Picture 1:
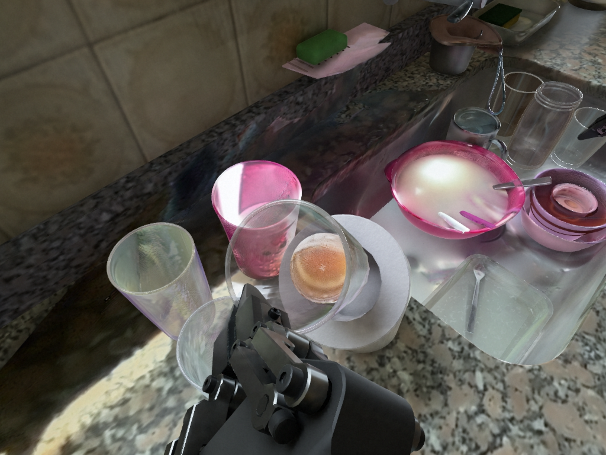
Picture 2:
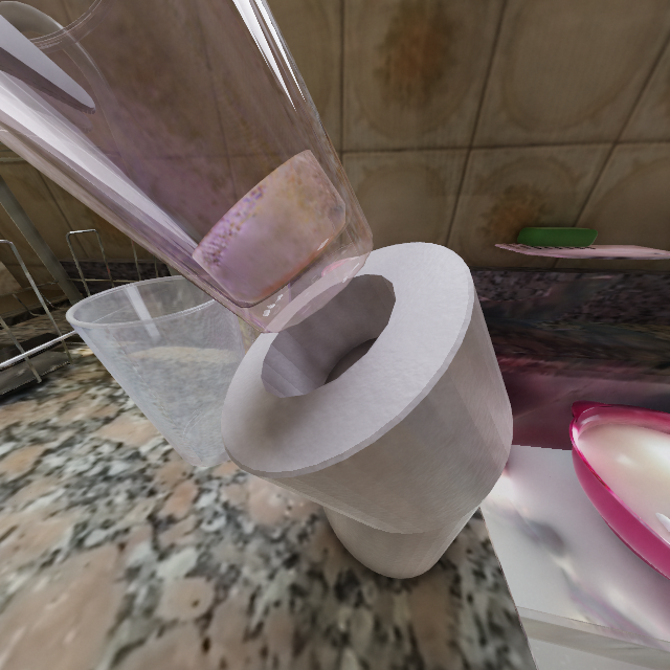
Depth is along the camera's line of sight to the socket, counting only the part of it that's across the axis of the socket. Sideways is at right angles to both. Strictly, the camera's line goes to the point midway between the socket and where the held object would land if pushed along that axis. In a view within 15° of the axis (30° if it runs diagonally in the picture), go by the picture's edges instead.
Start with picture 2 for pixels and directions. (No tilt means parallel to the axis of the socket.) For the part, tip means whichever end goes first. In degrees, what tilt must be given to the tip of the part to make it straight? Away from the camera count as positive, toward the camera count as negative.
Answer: +2°
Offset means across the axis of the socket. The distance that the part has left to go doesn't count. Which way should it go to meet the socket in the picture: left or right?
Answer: Left
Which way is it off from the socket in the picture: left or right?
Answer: Right
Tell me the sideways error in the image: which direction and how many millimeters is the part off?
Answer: Right, 8.0 mm
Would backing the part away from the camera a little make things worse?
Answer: Yes
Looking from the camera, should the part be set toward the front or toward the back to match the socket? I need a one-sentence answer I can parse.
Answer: It should be set toward the front.
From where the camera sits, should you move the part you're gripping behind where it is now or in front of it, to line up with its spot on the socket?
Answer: In front
